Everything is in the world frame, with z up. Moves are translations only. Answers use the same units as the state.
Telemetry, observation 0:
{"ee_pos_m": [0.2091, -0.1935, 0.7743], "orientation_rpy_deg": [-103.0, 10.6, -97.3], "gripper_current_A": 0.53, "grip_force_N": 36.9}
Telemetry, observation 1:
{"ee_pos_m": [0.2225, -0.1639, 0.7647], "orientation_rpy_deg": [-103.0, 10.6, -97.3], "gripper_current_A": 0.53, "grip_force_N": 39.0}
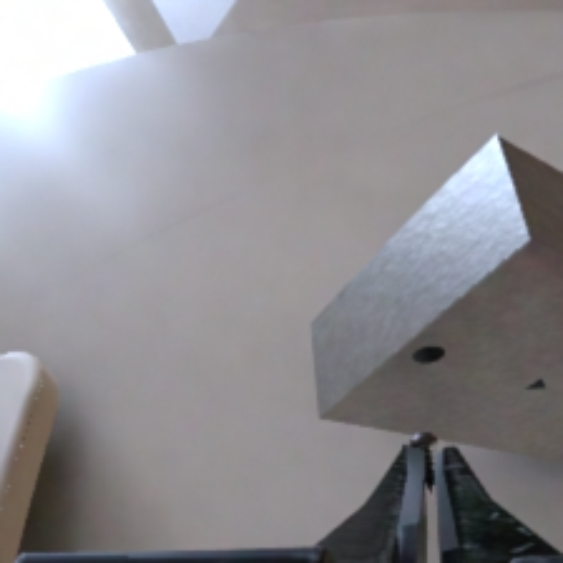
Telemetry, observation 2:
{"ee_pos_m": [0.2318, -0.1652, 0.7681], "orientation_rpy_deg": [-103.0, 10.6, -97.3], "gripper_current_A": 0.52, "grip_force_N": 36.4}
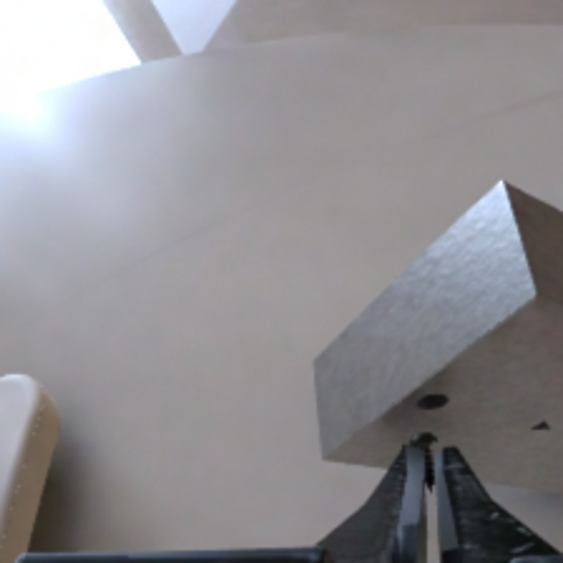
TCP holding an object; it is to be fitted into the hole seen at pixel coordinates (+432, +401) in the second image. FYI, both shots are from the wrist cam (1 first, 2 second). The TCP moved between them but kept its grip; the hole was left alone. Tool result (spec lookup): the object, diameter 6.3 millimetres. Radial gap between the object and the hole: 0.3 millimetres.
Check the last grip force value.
36.4 N
